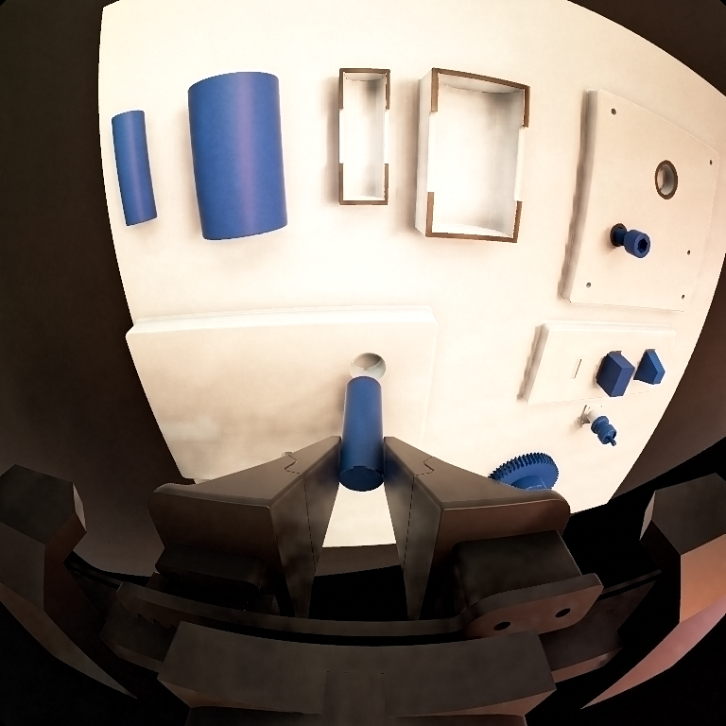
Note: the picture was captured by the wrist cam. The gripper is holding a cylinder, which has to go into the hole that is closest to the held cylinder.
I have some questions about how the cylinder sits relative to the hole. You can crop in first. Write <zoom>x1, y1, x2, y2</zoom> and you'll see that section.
<zoom>290, 290, 470, 470</zoom>
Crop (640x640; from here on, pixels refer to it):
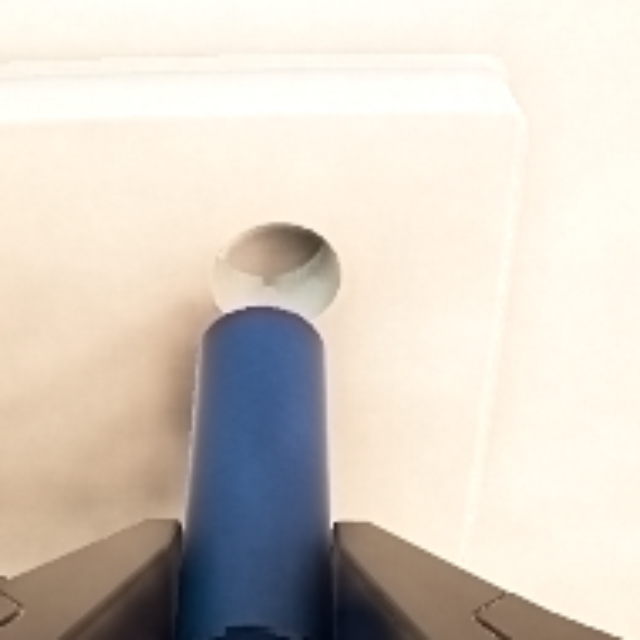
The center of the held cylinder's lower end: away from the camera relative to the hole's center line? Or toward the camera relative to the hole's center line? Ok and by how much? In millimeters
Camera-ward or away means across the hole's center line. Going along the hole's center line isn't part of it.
away, 4.7 mm
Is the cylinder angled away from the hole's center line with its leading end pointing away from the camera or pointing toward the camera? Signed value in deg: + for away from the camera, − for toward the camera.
-4
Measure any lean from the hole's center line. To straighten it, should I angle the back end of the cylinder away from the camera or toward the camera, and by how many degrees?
Toward the camera, 4 degrees
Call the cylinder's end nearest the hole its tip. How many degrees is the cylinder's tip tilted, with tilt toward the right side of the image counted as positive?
5°
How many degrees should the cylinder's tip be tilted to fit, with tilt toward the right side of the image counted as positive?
-5°
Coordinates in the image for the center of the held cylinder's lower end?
[262, 353]
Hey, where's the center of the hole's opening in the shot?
[276, 279]
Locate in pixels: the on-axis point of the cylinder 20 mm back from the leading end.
[259, 467]
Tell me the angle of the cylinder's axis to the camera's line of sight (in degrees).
41°
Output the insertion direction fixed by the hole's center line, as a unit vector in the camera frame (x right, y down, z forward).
[-0.07, -0.53, 0.84]
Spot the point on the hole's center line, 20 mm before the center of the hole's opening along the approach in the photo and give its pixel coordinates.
[289, 373]
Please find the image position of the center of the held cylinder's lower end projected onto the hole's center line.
[281, 319]
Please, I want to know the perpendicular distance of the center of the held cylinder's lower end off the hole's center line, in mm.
5.6 mm
